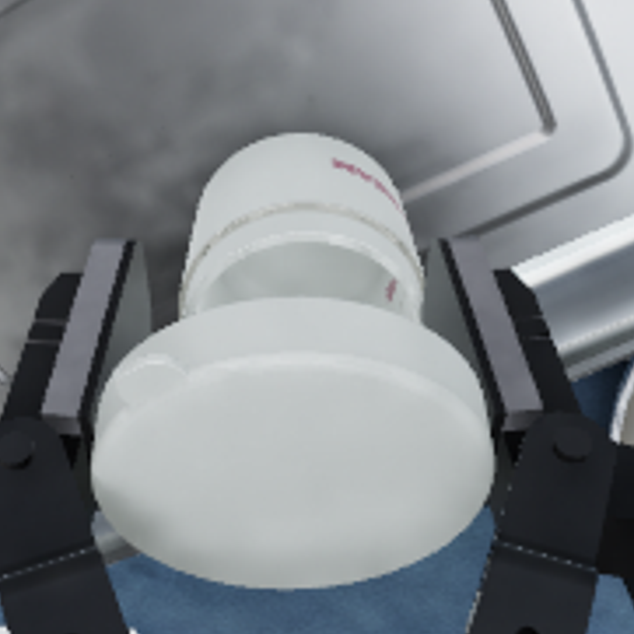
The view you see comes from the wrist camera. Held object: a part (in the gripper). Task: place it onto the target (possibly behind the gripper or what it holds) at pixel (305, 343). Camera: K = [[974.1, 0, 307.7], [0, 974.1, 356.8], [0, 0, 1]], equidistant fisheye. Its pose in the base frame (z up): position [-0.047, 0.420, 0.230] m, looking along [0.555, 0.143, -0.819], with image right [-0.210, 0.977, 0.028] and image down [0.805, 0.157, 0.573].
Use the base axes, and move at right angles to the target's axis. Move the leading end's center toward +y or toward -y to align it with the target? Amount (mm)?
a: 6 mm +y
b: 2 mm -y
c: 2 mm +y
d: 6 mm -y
a

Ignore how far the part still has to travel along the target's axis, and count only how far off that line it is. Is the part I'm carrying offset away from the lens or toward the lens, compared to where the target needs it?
It's offset toward the lens.

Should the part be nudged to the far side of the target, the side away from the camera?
Yes

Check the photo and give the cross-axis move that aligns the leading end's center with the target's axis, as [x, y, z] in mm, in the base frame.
[13.3, 5.8, 0.0]

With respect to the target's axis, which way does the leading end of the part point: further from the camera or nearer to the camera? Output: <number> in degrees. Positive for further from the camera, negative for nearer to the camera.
-13

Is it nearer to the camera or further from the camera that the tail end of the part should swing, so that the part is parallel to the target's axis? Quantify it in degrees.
13° nearer

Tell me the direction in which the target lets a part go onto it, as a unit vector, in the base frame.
[0.00, 0.00, -1.00]

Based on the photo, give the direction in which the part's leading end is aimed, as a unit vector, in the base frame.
[-0.22, -0.06, -0.97]

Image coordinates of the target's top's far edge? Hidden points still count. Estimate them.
[308, 440]

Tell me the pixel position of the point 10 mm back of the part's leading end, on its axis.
[293, 493]

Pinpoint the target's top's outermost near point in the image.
[301, 231]

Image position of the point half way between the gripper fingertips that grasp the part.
[287, 291]

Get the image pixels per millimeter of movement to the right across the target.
5.5

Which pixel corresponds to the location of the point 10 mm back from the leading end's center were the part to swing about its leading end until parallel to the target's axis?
[292, 482]

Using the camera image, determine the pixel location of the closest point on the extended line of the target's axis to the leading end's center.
[312, 507]

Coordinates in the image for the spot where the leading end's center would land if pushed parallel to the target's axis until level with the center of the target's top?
[288, 276]
